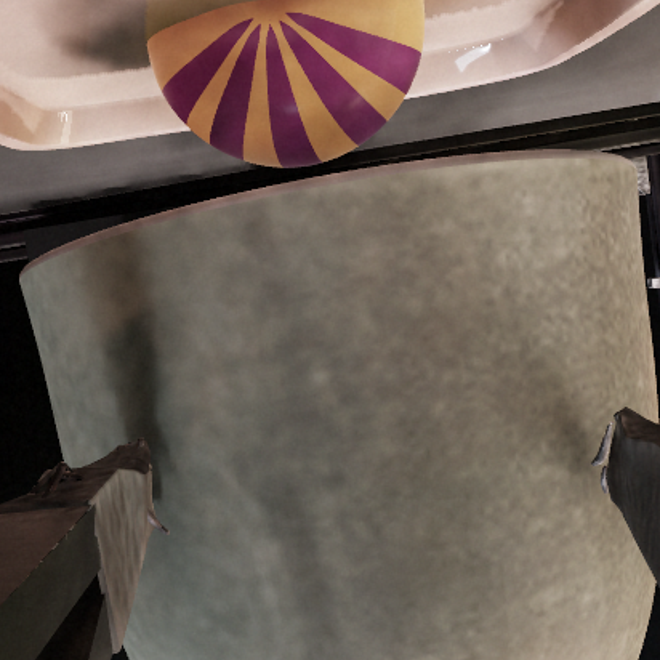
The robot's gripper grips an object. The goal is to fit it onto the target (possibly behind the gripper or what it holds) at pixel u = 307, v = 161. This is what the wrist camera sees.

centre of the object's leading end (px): (326, 226)
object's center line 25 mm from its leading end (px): (345, 344)
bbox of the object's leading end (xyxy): [21, 144, 632, 281]
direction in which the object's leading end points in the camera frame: [-0.16, -0.99, 0.01]
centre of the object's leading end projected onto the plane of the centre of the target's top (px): (315, 159)
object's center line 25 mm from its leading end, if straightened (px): (344, 344)

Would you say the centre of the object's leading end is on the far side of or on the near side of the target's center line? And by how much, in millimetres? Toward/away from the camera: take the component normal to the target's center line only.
Can't tell exactly from this view: probably between 6 mm to the near side and 9 mm to the far side. I'd look again from closer, or from another side.

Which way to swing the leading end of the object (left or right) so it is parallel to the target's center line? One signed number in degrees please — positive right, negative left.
1

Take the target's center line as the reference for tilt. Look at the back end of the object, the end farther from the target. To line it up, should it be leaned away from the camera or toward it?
Away

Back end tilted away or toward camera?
toward
